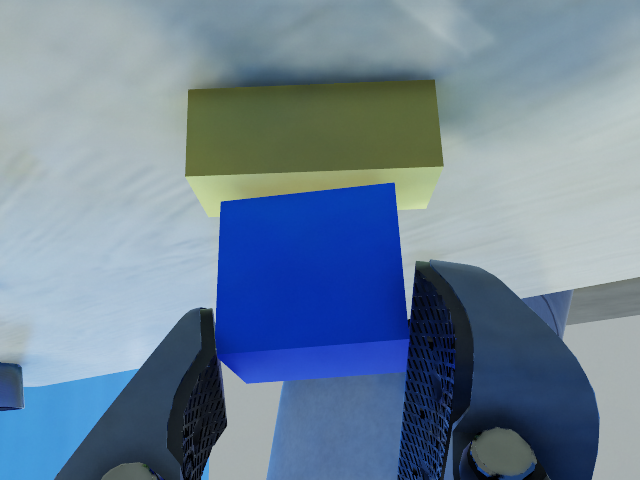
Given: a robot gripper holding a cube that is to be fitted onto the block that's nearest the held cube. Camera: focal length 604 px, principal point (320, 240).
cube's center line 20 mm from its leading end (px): (317, 305)
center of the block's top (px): (315, 194)
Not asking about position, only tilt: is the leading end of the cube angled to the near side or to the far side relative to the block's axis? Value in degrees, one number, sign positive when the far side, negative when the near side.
7
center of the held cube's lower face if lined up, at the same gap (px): (316, 215)
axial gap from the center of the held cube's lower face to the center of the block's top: 5.0 mm
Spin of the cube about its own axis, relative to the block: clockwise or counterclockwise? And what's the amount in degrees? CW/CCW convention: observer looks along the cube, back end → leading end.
counterclockwise, 8°
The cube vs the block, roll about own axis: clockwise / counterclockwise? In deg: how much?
counterclockwise, 8°
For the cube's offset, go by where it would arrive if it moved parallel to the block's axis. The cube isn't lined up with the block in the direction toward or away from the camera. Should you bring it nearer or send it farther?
Nearer
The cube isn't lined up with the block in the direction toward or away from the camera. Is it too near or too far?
Too far
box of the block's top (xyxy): [184, 166, 444, 217]
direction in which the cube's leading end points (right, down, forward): [-0.03, -0.91, 0.42]
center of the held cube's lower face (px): (314, 219)
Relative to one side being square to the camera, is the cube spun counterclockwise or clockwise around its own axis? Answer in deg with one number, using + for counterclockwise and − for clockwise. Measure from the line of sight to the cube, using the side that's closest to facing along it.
9
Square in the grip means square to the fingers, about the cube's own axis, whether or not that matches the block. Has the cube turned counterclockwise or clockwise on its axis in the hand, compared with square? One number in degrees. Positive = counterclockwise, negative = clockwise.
9
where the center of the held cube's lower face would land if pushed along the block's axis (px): (313, 198)
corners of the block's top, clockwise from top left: (184, 176), (444, 166), (426, 208), (208, 217)
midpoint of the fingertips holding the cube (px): (313, 315)
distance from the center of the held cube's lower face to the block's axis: 2.6 mm
